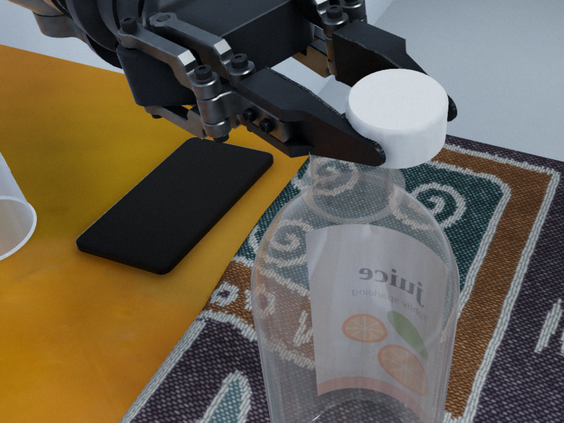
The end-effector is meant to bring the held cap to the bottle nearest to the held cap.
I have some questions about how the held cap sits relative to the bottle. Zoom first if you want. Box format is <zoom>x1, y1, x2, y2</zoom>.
<zoom>264, 10, 564, 310</zoom>
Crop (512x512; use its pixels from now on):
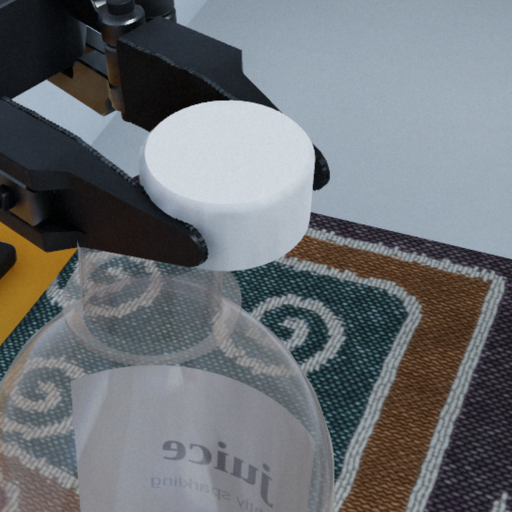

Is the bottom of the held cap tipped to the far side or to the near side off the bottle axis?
far side

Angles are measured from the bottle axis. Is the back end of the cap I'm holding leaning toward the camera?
Yes.

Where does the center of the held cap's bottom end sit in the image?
[224, 212]

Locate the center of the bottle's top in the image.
[150, 294]

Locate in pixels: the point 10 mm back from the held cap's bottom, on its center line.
[225, 172]

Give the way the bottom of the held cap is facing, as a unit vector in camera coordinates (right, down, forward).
[0.10, 0.67, 0.74]

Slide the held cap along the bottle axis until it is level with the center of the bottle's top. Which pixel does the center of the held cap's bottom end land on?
[222, 291]

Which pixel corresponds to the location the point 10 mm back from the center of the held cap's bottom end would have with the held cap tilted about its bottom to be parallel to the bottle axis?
[226, 170]
